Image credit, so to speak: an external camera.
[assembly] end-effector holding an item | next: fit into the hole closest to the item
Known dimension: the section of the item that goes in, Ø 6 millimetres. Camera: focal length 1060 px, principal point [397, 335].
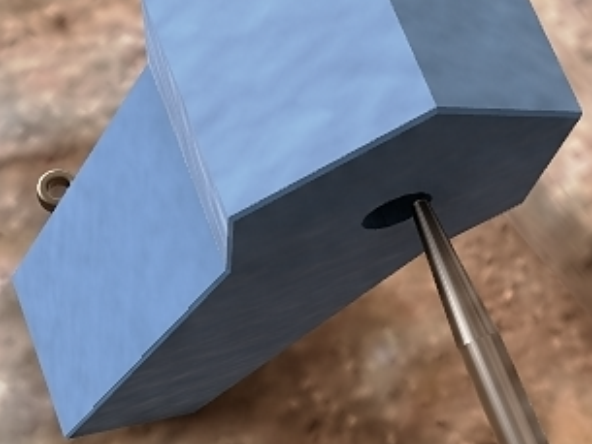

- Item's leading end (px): [417, 201]
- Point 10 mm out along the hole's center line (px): [424, 276]
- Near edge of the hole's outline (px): [391, 199]
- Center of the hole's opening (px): [396, 211]
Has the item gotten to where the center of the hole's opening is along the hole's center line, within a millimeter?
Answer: Yes
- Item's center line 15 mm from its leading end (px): [461, 302]
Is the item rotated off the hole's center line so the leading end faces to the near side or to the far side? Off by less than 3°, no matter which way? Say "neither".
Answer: neither
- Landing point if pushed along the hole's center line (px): [416, 198]
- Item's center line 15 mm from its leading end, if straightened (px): [460, 302]
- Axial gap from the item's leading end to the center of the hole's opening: 0.6 mm
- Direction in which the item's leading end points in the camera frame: [-0.38, -0.90, 0.20]
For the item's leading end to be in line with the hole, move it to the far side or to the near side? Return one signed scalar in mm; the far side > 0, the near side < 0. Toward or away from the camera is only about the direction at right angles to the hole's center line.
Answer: 1.9
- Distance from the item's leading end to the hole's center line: 3.7 mm
